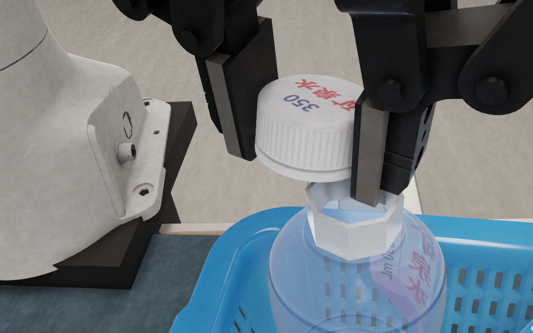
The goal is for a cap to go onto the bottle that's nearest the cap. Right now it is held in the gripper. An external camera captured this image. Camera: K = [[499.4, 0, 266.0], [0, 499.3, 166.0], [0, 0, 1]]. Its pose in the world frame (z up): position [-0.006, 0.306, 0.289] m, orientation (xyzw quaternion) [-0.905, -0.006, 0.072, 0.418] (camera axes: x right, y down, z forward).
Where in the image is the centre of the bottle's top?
(353,192)
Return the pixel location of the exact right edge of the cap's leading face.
(369,154)
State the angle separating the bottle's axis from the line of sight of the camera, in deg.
46 degrees
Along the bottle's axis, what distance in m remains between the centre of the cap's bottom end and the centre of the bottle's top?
0.0083 m
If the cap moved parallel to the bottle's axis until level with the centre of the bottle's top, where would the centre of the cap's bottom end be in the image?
(313,171)
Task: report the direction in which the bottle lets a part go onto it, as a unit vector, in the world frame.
[0.00, 0.00, -1.00]
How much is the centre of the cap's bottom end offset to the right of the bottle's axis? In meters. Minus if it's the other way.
-0.0110
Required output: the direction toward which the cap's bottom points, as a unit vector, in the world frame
[-0.16, -0.13, -0.98]
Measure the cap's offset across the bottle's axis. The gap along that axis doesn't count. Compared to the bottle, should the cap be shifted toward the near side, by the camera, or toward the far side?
Toward the near side, 9.6 mm.
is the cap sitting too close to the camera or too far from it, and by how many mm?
too far from the camera, 9.6 mm
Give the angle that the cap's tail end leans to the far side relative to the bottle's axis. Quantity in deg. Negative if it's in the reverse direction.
7
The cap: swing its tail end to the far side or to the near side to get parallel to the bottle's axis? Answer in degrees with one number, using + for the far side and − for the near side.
-7
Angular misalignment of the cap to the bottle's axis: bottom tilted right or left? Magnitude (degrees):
Left, 9 degrees
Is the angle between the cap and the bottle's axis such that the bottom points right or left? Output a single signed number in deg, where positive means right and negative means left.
-9
